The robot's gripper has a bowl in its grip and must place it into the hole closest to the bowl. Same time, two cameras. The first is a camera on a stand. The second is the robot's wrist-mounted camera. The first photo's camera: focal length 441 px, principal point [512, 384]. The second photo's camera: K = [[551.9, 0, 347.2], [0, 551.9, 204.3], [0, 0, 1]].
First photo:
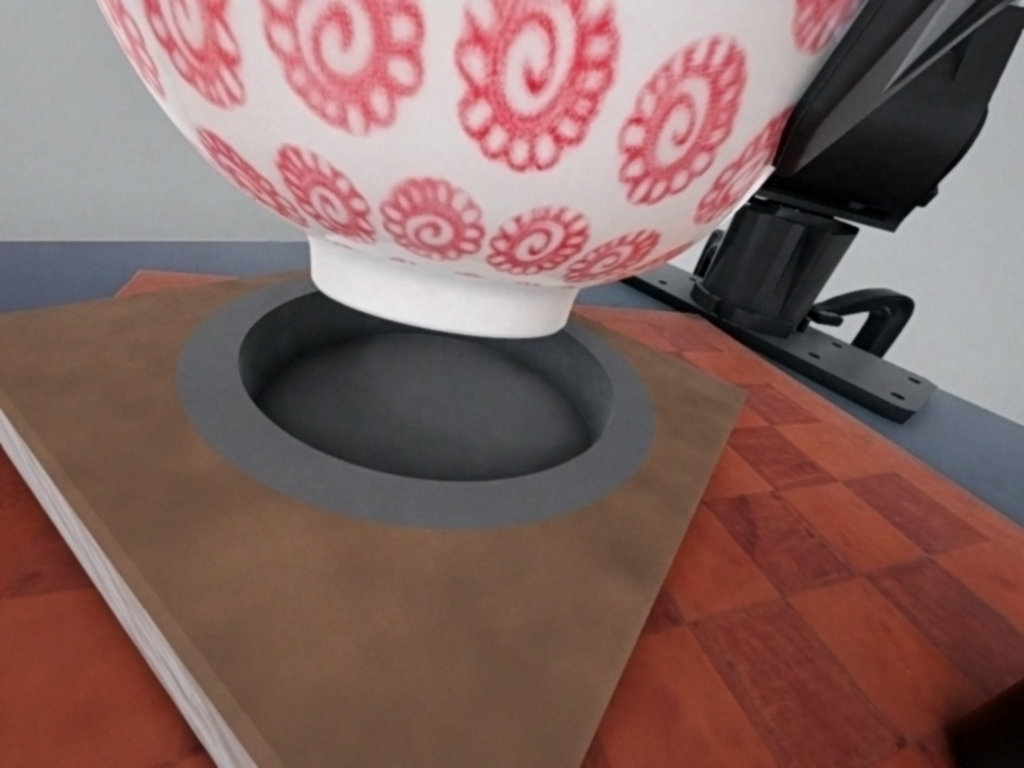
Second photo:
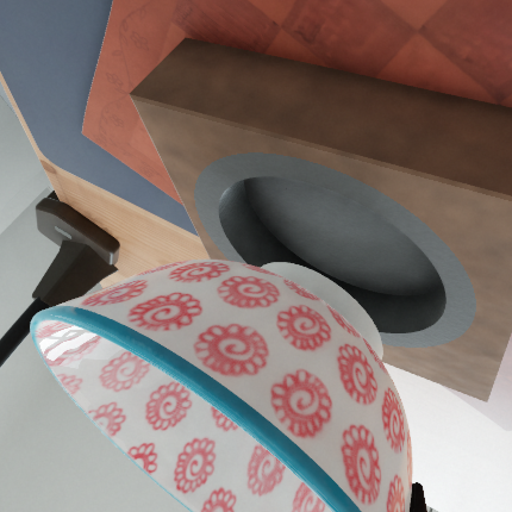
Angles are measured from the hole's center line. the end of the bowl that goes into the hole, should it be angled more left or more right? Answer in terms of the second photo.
left

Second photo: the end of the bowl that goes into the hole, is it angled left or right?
right

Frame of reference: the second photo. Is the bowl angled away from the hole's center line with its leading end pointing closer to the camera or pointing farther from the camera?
farther

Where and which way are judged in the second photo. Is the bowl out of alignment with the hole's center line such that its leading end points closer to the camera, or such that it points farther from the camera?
farther

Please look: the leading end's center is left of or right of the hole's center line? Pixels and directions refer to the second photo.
right

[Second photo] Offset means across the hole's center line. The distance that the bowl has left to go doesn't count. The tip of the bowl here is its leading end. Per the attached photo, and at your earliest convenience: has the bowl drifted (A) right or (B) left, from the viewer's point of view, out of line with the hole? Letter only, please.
A

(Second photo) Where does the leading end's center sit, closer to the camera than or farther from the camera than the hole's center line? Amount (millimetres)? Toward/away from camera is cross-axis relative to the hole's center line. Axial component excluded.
5.1 mm farther

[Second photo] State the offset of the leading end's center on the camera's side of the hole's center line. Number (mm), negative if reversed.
-5.1
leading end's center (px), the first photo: [445, 299]
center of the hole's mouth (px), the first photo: [444, 352]
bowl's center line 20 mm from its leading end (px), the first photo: [461, 196]
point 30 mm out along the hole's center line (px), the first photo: [463, 225]
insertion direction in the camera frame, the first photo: [-0.21, 0.83, 0.52]
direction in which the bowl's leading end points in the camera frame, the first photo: [-0.21, 0.91, 0.35]
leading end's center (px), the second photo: [317, 317]
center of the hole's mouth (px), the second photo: [326, 264]
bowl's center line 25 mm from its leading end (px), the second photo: [273, 376]
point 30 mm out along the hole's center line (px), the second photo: [286, 340]
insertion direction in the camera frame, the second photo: [0.40, -0.73, 0.55]
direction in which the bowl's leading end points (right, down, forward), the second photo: [0.50, -0.59, 0.63]
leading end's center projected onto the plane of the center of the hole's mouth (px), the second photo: [337, 277]
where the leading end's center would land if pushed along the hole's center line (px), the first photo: [435, 367]
